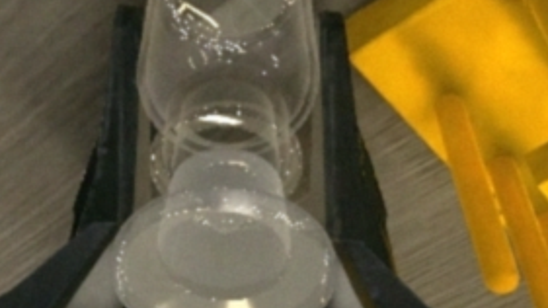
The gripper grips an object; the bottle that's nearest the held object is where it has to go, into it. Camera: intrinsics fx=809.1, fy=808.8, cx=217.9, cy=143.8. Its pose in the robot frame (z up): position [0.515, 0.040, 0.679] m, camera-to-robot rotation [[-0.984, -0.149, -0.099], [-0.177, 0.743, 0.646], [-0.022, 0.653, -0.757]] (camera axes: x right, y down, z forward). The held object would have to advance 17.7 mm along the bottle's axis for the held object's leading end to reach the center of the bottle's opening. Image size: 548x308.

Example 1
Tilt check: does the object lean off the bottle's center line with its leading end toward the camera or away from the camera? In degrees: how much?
away, 1°
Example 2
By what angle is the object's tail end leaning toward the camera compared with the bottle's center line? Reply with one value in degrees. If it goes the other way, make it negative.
1
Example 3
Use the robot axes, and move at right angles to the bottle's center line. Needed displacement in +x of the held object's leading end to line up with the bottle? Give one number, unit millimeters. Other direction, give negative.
-2
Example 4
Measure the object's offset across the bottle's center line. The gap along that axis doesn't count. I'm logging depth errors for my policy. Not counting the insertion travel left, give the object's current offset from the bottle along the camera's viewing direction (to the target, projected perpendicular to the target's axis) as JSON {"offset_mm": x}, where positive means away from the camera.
{"offset_mm": -11}
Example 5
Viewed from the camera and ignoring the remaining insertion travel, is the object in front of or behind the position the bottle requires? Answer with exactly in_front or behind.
in_front
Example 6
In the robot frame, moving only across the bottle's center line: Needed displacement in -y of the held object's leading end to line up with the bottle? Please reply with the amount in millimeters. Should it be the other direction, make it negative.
-11
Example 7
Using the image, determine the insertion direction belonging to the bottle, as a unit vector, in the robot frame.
[0.00, 0.00, -1.00]
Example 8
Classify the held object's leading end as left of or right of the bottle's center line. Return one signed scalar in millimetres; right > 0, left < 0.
0
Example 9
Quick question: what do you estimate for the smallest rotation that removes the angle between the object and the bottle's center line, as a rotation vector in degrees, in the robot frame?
[-1, -1, 0]
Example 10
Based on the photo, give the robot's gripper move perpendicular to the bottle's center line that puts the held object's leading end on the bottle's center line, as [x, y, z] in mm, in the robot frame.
[-1.6, 11.2, 0.0]
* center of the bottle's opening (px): (225, 170)
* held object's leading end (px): (226, 190)
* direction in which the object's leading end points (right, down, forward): [0.04, -0.64, 0.77]
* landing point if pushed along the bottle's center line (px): (227, 130)
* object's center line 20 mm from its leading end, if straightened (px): (224, 271)
